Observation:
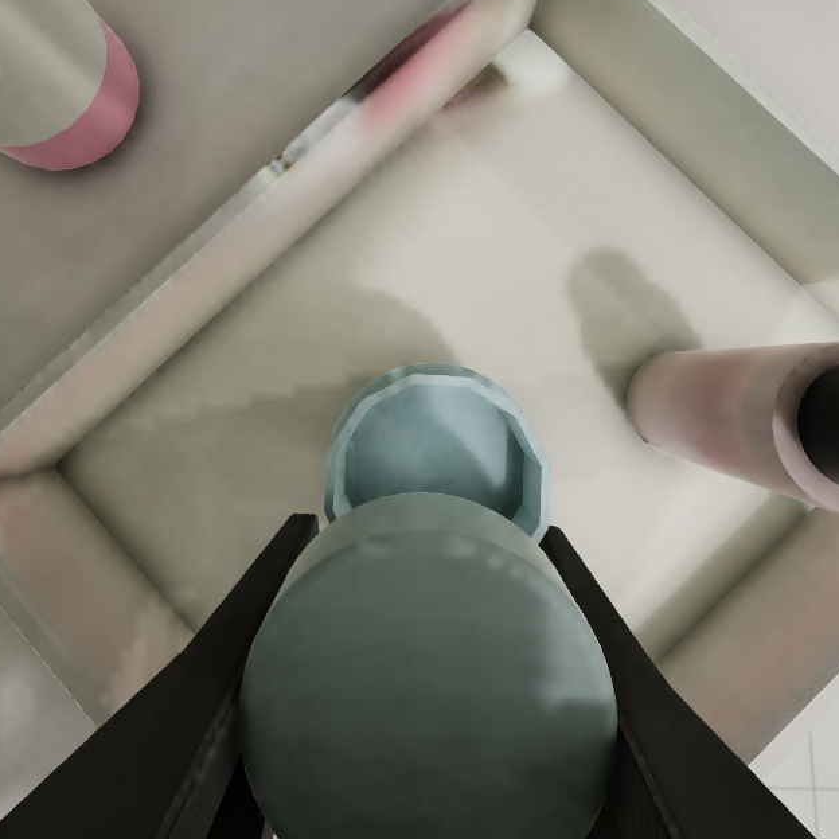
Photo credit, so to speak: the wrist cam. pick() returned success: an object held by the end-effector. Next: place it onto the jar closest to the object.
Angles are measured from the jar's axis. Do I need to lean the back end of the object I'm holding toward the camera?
Yes.

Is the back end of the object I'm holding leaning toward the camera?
No.

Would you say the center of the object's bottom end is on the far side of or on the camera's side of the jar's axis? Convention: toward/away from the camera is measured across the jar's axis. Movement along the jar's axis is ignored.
Far side

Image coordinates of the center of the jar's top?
[436, 488]

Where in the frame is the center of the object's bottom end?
[423, 640]

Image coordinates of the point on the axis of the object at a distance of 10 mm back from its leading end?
[424, 691]

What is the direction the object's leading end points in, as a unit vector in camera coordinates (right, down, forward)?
[0.04, 0.02, 1.00]

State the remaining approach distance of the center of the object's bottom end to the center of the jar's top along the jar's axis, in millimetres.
Can't tell exactly when looking along the axis: probably 4 to 15 mm. A side view would help.

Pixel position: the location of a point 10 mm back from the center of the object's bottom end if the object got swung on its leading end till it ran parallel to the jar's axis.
[424, 685]

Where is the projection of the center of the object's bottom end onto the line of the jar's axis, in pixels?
[439, 501]

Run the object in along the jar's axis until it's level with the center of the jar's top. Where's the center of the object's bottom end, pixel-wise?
[422, 614]
